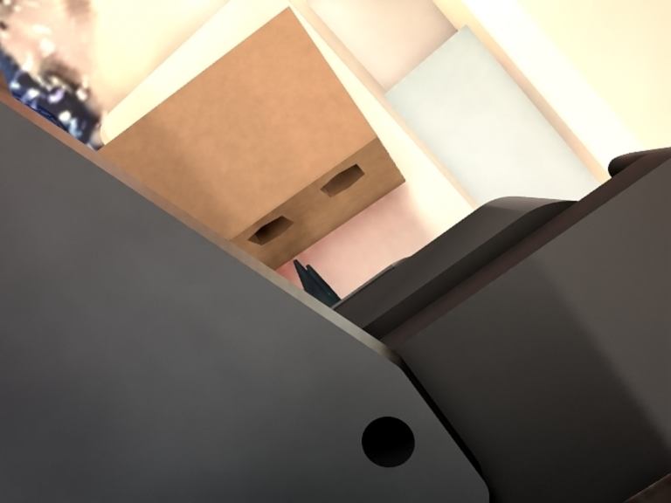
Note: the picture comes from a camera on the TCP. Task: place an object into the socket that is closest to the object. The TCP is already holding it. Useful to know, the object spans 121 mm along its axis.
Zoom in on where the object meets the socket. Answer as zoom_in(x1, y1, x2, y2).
zoom_in(200, 170, 370, 340)
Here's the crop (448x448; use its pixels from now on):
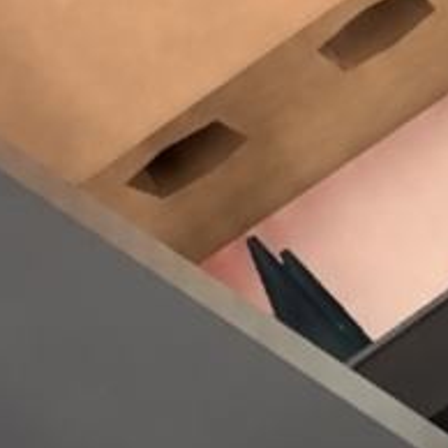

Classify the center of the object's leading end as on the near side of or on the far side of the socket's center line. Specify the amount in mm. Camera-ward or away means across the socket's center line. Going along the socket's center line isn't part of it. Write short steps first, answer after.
Leading end at x=266, y=244, socket at x=188, y=160
Gap along the axis ≈ 12.1 mm
Pushed straight in, it lands at x=204, y=139
Its miss has a component of 10.0 px to the near side
Scale that way ≈ 3.41 px/mm
Offset = 10.0 / 3.41 = 2.9 mm
Final answer: 2.9 mm to the near side

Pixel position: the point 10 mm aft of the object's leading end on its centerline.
x=322, y=332

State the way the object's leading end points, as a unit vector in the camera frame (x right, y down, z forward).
[-0.53, -0.82, 0.24]

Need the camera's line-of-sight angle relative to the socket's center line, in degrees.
71

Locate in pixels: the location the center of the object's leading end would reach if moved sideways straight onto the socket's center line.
x=249, y=263
